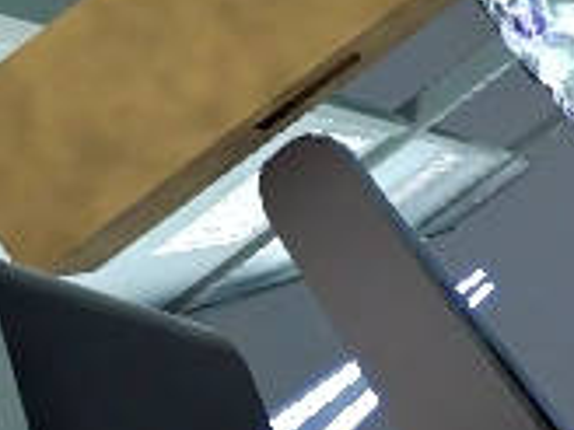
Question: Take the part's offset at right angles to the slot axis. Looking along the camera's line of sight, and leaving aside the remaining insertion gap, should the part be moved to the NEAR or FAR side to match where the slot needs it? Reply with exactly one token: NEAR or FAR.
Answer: NEAR

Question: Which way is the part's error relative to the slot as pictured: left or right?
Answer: Left

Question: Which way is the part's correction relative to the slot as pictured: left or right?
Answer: Right
